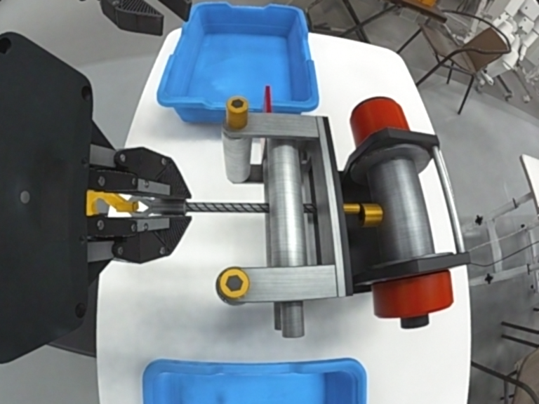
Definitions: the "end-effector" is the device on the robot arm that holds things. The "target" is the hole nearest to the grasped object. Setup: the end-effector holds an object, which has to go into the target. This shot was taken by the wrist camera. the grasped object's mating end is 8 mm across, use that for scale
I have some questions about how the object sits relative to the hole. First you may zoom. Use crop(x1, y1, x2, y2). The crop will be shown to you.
crop(310, 160, 410, 260)
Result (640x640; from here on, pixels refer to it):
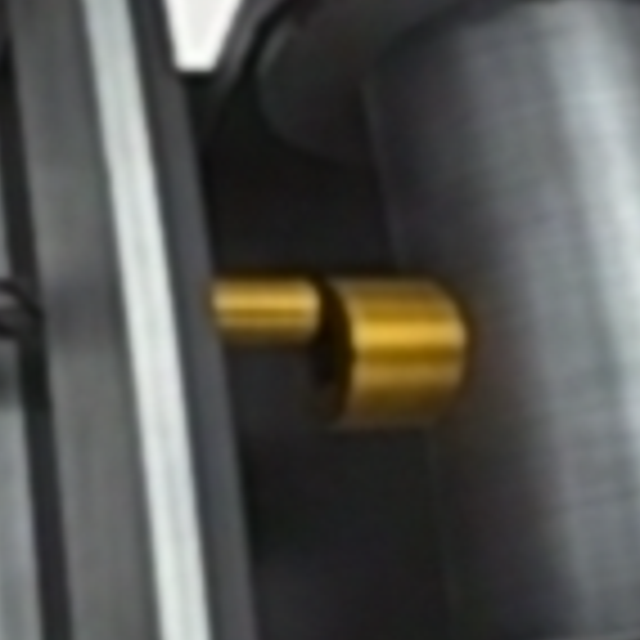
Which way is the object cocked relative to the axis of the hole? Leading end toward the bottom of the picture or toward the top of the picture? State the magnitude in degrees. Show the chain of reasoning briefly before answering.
Leading end at [308, 311]
30 mm back along its center line: [94, 310]
If it were straight, that would be at [93, 312]
The difference has a component of 1.7 px toward the top of the picture
At about 7.88 px/mm, that's 1.7 / 7.88 = 0.2 mm
Its back end leans asin(0.2 / 30) = 0° that way
So: 0 deg
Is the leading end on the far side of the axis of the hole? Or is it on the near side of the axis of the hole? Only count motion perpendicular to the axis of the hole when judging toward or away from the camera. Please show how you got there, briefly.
Leading end at [308, 311], hole at [322, 354]
Gap along the axis ≈ 4.2 mm
Pushed straight in, it lands at [336, 311]
Its miss has a component of 14.4 px to the near side
Scale that way ≈ 3.2 px/mm
Offset = 14.4 / 3.2 = 4.5 mm
So: Near side
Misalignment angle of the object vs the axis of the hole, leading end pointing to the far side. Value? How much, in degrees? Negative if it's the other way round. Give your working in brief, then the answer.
If it were straight, the object would be seen about 65° from end-on
It's seen about 65° from end-on
Its back end leans 65 - 65 = 0°
So: 0
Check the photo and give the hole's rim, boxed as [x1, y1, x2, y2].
[307, 320, 337, 389]
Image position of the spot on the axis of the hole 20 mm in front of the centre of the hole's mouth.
[185, 356]
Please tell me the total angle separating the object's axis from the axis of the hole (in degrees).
1 deg
